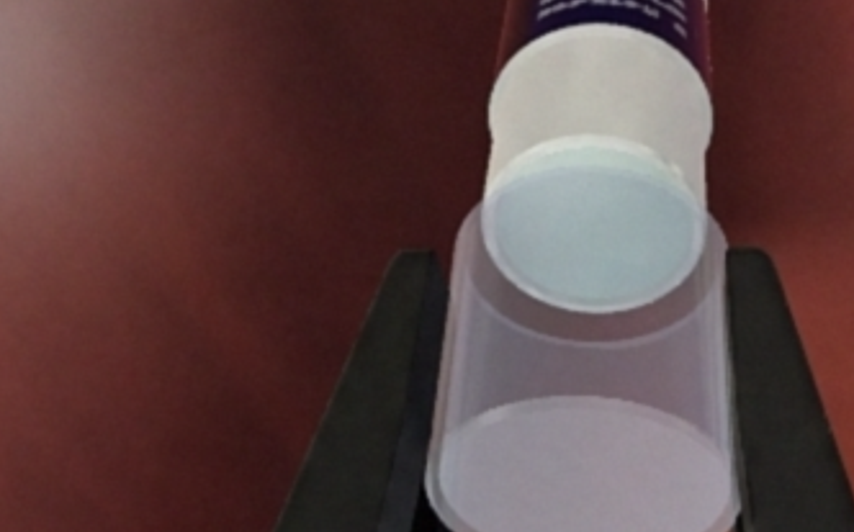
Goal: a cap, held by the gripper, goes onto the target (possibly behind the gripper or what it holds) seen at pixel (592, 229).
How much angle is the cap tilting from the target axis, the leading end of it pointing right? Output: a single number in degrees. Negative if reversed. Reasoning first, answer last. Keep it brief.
Leading end at (591, 262)
20 mm back along its center line: (585, 448)
If it were straight, that would be at (580, 423)
The difference has a component of 5.8 px right
At about 12.47 px/mm, that's 5.8 / 12.47 = 0.5 mm
Its back end leans asin(0.5 / 20) = 1° that way, so its leading end points left
Final answer: -1

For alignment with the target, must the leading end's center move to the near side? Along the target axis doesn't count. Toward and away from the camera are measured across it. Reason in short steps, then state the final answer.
Leading end at (591, 262), target at (592, 229)
Gap along the axis ≈ 10.5 mm
Pushed straight on, it lands at (595, 192)
Its miss has a component of 37.2 px to the near side
Scale that way ≈ 8.07 px/mm
Offset = 37.2 / 8.07 = 4.6 mm
Final answer: No

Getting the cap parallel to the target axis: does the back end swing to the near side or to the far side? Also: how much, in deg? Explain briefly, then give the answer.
Leading end at (591, 262)
20 mm back along its center line: (585, 448)
If it were straight, that would be at (580, 423)
The difference has a component of 26.7 px to the far side
At about 8.84 px/mm, that's 26.7 / 8.84 = 3.0 mm
Its back end leans asin(3.0 / 20) = 9° that way, so its leading end points to the near side
Final answer: 9 degrees to the near side
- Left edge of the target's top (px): (479, 221)
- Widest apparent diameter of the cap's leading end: 275 px
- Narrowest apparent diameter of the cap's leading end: 183 px
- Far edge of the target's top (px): (587, 315)
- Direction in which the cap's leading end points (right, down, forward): [0.07, -0.66, 0.75]
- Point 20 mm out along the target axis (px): (583, 372)
